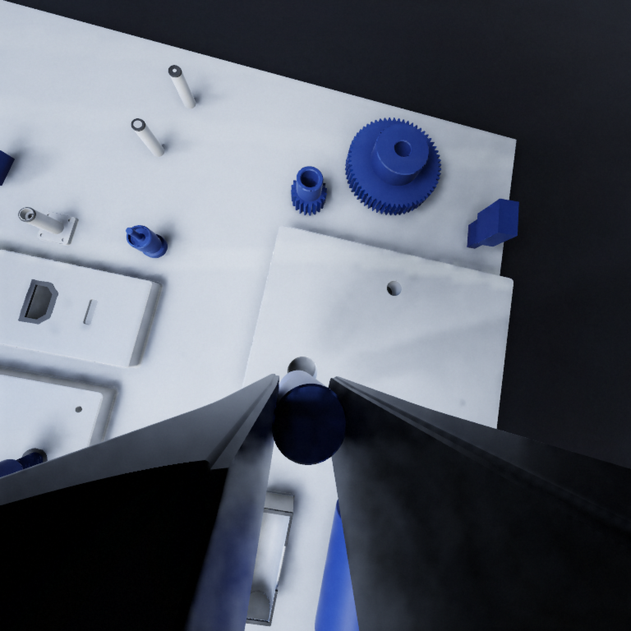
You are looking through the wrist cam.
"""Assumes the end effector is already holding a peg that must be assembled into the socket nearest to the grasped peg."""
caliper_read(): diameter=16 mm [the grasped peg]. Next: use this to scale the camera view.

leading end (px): [297, 389]
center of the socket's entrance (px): [302, 371]
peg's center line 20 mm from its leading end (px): [300, 398]
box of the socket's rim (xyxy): [287, 356, 317, 386]
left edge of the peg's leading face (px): [278, 390]
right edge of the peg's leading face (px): [316, 389]
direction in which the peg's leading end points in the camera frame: [-0.13, 0.18, 0.97]

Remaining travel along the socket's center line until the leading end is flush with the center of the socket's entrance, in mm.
Hard to tell when looking along the axis: probably 27 to 41 mm. A side view would help.
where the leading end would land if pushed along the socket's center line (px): [297, 376]

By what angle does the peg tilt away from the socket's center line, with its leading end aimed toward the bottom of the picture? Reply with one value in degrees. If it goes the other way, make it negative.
5

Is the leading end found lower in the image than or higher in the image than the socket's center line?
lower

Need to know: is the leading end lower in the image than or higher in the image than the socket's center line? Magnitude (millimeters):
lower, 3 mm

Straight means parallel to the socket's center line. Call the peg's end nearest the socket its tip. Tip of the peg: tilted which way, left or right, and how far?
3° to the left
